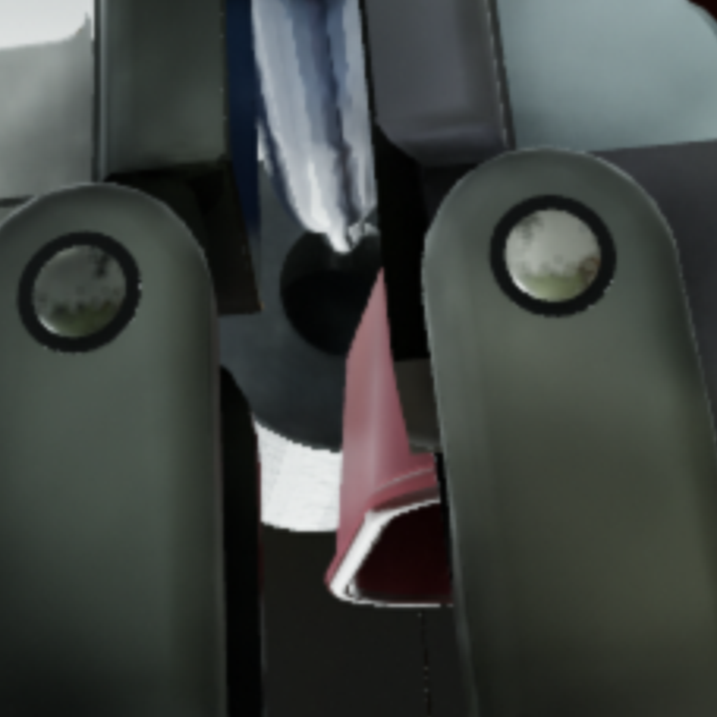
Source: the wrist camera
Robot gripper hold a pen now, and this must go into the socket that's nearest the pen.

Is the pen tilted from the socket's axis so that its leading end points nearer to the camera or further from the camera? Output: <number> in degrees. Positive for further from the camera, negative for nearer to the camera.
-1
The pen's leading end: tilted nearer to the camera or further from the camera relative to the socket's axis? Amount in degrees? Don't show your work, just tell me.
Nearer, 1°
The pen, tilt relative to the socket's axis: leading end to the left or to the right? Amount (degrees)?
Right, 9°
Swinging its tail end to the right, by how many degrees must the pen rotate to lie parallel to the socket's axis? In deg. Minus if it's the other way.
9
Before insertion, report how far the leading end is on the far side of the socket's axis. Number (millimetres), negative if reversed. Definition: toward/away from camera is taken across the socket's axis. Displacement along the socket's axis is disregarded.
2.6
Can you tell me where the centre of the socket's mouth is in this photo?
(344, 286)
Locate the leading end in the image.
(343, 232)
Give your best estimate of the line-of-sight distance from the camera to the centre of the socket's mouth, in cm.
20.0 cm
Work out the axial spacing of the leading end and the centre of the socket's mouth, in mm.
6.3 mm
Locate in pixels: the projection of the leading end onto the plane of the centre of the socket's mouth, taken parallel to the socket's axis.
(336, 253)
